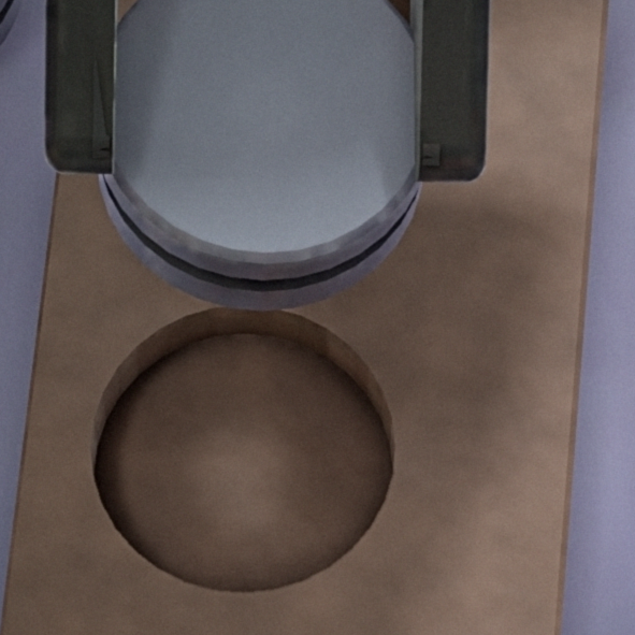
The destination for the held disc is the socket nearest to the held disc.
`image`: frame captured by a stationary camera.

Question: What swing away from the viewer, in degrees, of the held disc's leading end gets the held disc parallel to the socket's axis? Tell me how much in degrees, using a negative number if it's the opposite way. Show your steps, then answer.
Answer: If it were straight, the held disc would be seen about 23° from end-on
It's seen about 23° from end-on
Its tail end leans 23 - 23 = 0°
Final answer: 0

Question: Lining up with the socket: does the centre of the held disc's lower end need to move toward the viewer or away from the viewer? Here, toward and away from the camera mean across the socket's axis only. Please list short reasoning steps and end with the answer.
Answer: Leading end at (260, 162), socket at (243, 447)
Gap along the axis ≈ 60.3 mm
Pushed straight in, it lands at (262, 361)
Its miss has a component of 84.7 px away from the viewer
Scale that way ≈ 8.18 px/mm
Offset = 84.7 / 8.18 = 10.4 mm
Final answer: toward

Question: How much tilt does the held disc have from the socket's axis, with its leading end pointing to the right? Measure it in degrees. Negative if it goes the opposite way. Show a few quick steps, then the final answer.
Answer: Leading end at (260, 162)
10 mm back along its center line: (263, 124)
If it were straight, that would be at (260, 124)
The difference has a component of 3.4 px to the right
At about 9.92 px/mm, that's 3.4 / 9.92 = 0.3 mm
Its tail end leans asin(0.3 / 10) = 2° that way, so its leading end points to the left
Final answer: -2
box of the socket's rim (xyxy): [90, 304, 395, 592]
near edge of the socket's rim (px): (245, 592)
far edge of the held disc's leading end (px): (257, 13)
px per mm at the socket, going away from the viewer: 8.2
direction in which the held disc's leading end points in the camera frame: [-0.10, 0.35, 0.93]
